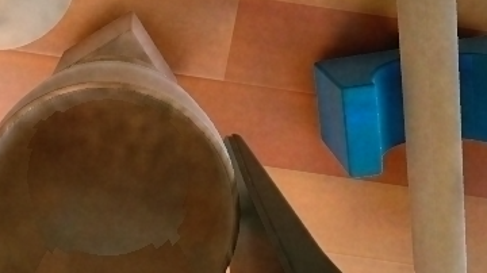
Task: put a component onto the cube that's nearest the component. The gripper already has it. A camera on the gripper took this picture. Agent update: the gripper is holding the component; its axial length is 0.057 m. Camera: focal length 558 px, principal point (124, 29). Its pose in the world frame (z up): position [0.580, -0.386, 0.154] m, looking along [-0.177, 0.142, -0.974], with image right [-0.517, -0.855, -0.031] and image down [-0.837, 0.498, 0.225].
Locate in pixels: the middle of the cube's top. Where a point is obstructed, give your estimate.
(116, 94)
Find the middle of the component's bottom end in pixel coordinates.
(112, 128)
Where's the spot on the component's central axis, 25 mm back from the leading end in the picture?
(109, 157)
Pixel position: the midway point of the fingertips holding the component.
(104, 139)
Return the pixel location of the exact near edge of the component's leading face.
(122, 55)
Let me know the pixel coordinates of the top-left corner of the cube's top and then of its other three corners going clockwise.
(48, 77), (131, 29), (183, 112), (101, 157)
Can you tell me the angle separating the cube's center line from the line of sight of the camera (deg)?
20
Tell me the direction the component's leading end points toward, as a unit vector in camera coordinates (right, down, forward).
[0.00, -0.09, 1.00]
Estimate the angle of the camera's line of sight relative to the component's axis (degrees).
15
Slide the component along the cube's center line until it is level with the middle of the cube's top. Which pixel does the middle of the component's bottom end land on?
(114, 111)
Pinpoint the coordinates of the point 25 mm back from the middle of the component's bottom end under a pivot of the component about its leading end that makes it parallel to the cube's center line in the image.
(106, 171)
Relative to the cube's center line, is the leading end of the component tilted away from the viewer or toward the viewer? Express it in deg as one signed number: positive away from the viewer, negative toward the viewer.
8
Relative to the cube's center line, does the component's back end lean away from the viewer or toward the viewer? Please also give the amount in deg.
8° toward
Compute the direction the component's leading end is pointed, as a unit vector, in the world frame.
[-0.11, 0.09, -0.99]
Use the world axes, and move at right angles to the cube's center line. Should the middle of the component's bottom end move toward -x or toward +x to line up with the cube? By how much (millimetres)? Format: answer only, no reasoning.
4.3 mm +x
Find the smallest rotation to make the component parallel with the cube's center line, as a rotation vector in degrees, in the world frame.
[-5, -6, 0]
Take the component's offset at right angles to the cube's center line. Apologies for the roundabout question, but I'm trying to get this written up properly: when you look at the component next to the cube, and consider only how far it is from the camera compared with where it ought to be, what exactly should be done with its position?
Move it closer to the camera
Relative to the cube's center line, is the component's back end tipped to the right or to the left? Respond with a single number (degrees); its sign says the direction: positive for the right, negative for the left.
0
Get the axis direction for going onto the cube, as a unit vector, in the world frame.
[0.00, 0.00, -1.00]
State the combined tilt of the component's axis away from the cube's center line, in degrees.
8
